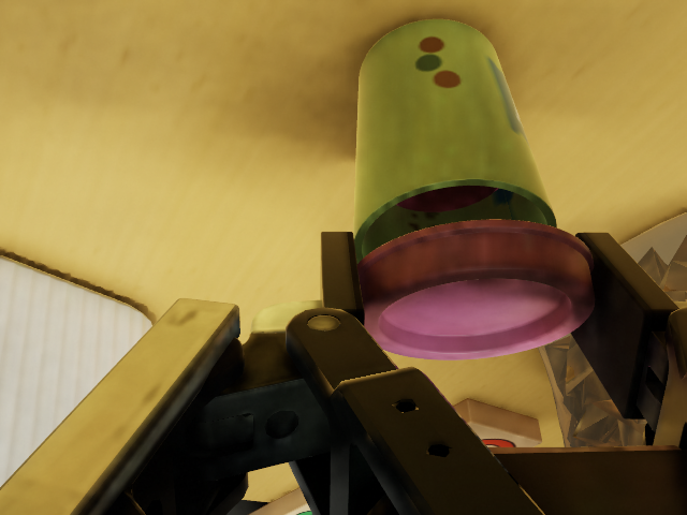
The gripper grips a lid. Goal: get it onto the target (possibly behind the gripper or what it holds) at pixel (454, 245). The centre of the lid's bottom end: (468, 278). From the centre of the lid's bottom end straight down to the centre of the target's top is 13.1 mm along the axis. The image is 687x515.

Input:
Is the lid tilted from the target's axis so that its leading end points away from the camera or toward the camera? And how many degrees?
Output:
toward, 7.5°

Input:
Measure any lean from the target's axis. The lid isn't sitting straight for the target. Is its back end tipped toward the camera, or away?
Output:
Away

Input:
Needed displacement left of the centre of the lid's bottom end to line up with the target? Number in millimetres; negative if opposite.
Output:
2.0

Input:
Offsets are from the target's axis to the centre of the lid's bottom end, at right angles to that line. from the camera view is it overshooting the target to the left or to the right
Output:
to the right

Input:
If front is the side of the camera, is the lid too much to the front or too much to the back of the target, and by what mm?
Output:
Too much to the front, 6.5 mm.

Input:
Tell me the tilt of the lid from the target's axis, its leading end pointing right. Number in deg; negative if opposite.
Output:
2.2

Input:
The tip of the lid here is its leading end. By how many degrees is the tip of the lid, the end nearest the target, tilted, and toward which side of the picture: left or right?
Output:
2.2° to the right
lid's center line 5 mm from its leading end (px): (471, 300)
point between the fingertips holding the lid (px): (459, 270)
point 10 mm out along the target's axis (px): (460, 283)
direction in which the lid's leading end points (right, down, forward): [-0.03, -0.89, 0.46]
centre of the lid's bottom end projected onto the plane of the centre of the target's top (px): (460, 227)
